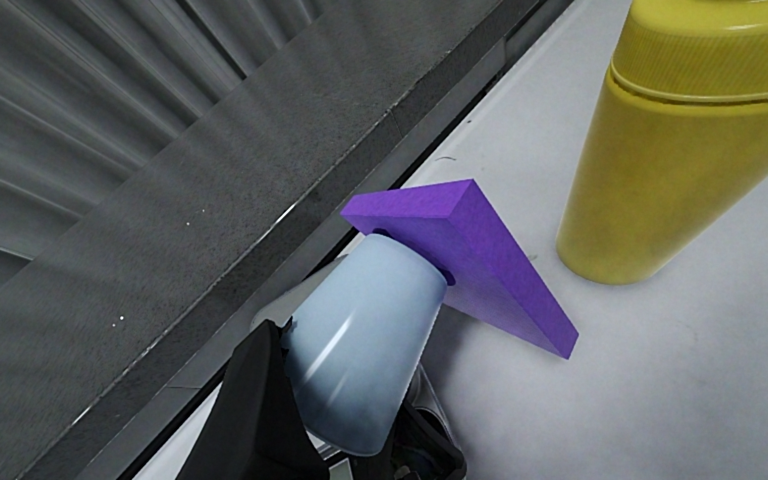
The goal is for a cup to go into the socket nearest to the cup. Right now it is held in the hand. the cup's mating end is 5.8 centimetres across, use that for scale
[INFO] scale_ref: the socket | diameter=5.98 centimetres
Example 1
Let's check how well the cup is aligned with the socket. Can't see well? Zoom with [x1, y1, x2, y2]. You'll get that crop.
[230, 100, 510, 380]
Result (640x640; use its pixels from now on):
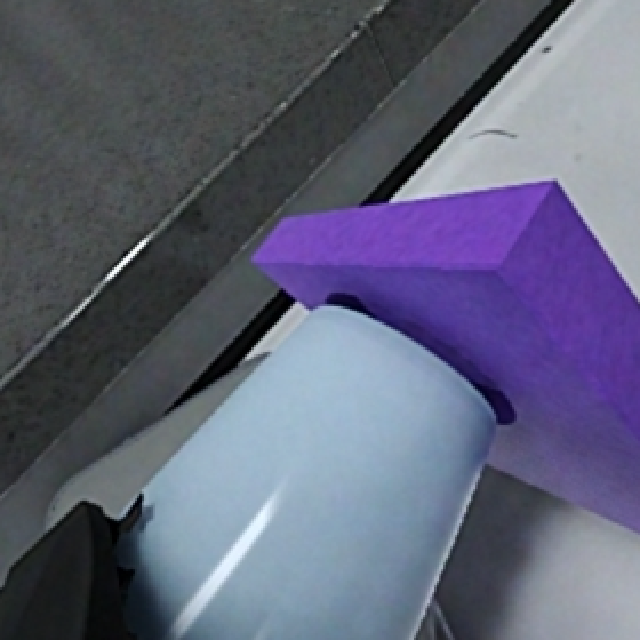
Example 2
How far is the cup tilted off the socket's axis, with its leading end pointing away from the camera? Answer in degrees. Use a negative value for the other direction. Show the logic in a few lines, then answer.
If it were straight, the cup would be seen about 77° from end-on
It's seen about 77° from end-on
Its back end leans 77 - 77 = 0°
So: 0
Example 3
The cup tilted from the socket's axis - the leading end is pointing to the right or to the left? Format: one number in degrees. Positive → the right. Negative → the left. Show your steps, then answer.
Leading end at (403, 367)
50 mm back along its center line: (290, 539)
If it were straight, that would be at (290, 538)
The difference has a component of 1.2 px to the right
At about 4.26 px/mm, that's 1.2 / 4.26 = 0.3 mm
Its back end leans asin(0.3 / 50) = 0° that way
So: 0
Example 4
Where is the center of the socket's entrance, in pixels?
(415, 361)
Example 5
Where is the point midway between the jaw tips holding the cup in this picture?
(209, 582)
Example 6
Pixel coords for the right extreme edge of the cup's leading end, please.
(494, 427)
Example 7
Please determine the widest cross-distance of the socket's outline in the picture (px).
225
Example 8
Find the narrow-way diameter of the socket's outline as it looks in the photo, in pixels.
54
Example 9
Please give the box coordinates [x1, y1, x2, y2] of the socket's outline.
[325, 293, 515, 424]
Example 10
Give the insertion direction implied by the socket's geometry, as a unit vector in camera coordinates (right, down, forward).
[0.56, -0.79, 0.23]
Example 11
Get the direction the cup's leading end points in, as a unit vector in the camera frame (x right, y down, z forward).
[0.56, -0.79, 0.25]
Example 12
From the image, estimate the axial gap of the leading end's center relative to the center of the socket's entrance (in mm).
4.7
